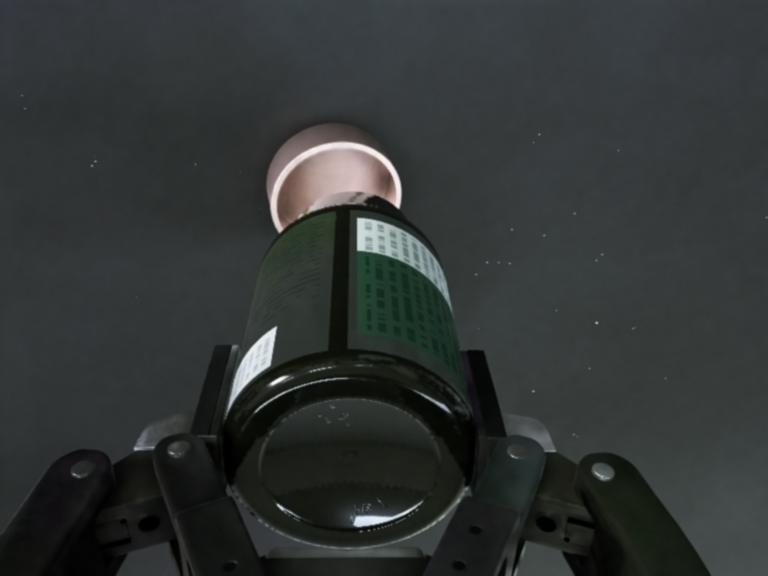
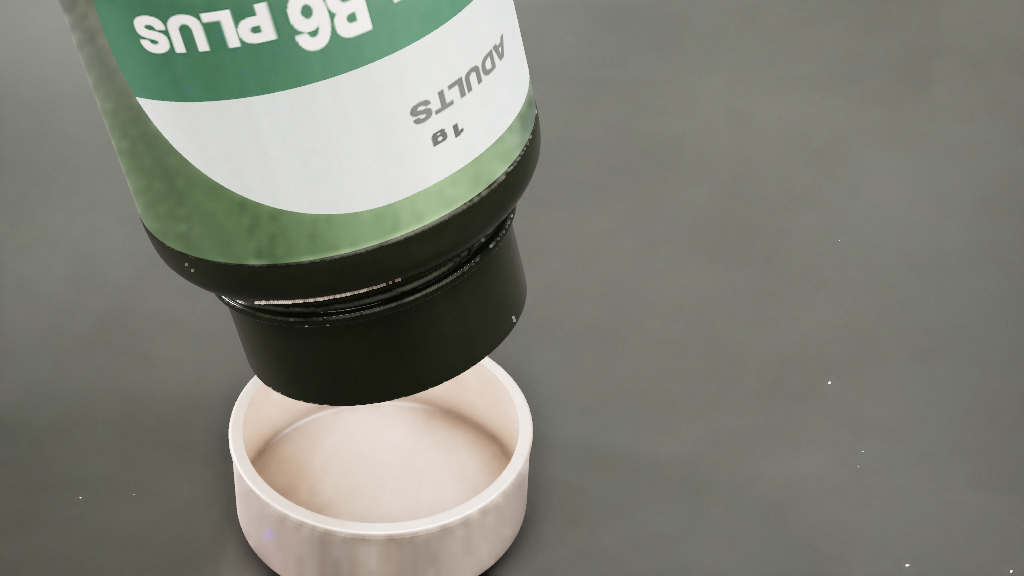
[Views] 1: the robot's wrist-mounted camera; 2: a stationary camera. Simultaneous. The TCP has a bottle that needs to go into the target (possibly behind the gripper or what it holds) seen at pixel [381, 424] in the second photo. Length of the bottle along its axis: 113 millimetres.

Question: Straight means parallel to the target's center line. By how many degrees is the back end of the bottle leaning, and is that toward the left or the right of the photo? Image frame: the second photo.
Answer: 13°, toward the left.
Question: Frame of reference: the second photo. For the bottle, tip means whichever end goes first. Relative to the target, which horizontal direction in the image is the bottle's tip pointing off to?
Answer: Right
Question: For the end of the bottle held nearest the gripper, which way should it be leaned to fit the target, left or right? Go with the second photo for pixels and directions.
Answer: right
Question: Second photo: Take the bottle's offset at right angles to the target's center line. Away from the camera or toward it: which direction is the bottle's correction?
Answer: Away from the camera.
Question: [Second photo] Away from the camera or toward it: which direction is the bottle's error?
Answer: Toward the camera.
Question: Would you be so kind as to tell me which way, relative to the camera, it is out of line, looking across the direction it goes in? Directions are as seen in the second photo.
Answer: Toward the camera
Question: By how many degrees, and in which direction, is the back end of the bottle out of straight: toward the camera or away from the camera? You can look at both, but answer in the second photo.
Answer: 5°, away from the camera
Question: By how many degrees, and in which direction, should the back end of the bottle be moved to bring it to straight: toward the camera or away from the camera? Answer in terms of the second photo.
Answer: 5°, toward the camera
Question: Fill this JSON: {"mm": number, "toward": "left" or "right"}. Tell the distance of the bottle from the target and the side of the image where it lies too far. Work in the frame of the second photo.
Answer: {"mm": 1.0, "toward": "right"}
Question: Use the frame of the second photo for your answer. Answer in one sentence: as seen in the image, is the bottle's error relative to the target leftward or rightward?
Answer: Its error is rightward.
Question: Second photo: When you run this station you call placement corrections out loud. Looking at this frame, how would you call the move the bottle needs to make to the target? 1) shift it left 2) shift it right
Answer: 1
